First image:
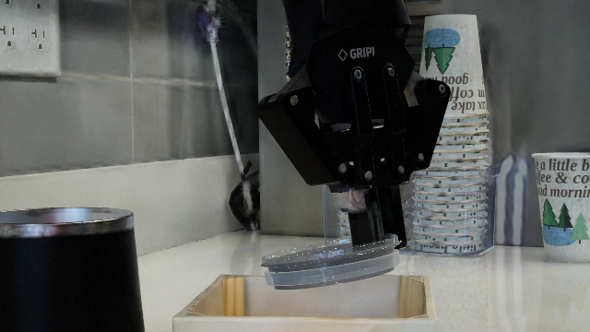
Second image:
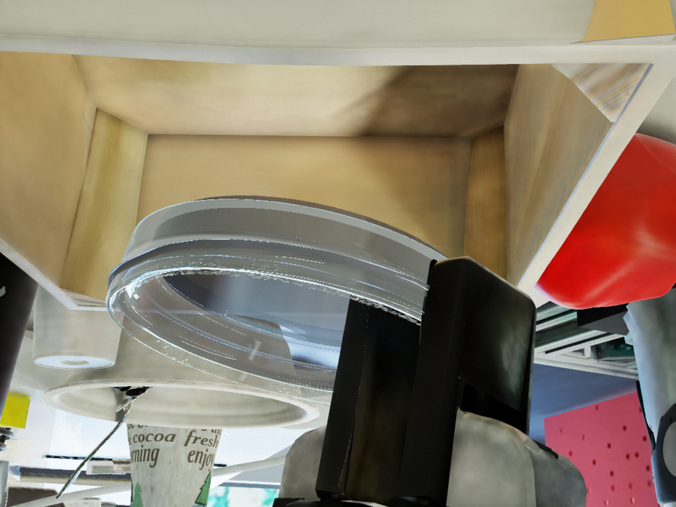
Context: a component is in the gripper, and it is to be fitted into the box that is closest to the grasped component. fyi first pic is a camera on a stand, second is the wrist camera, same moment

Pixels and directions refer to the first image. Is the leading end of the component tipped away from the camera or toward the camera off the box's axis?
toward
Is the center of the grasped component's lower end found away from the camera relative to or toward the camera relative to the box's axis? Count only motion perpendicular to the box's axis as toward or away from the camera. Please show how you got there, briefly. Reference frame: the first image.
The first image: leading end at (334, 278), box at (314, 295)
The second image: leading end at (311, 275), box at (261, 226)
Let g be the gap along the axis, d the offset away from the first image's camera, and s the offset to the right in the first image
s ≈ 11.2 mm
In the first image it looks 9.7 mm out along the axis: 0.98 g + 0.19 d = 9.7
In the second image it looks 9.7 mm out along the axis: 0.92 g - 0.38 d - 0.09 s = 9.7
Solving: g = 10.5 mm, d = -2.9 mm
So: toward
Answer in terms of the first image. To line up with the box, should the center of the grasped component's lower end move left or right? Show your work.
Leading end at (334, 278), box at (314, 295)
Gap along the axis ≈ 10.4 mm
Pushed straight in, it lands at (334, 296)
Its miss has a component of 19.9 px right
Scale that way ≈ 1.78 px/mm
Offset = 19.9 / 1.78 = 11.2 mm
So: left
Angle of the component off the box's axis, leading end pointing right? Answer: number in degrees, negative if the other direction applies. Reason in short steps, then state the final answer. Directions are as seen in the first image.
Leading end at (334, 278)
10 mm back along its center line: (331, 260)
If it were straight, that would be at (334, 260)
The difference has a component of 2.8 px left
At about 1.79 px/mm, that's 2.8 / 1.79 = 1.6 mm
Its rear end leans asin(1.6 / 10) = 9° that way, so its leading end points right
So: 9
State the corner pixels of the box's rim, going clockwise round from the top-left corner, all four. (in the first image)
(180, 317), (226, 275), (424, 278), (427, 320)
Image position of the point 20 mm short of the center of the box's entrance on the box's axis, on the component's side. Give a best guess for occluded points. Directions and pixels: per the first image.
(314, 260)
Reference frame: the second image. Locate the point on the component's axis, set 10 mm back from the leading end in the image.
(301, 319)
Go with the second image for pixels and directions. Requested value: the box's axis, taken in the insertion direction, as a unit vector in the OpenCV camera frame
[0.03, -0.93, 0.36]
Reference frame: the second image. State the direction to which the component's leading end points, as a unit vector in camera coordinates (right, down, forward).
[0.19, -0.90, 0.40]
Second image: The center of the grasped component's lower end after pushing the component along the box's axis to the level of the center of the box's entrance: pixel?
(313, 230)
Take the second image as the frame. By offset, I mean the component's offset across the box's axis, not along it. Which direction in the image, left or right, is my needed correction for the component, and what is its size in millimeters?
Left, 11.5 mm
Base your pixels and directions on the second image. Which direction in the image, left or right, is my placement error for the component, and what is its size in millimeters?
Right, 11.5 mm
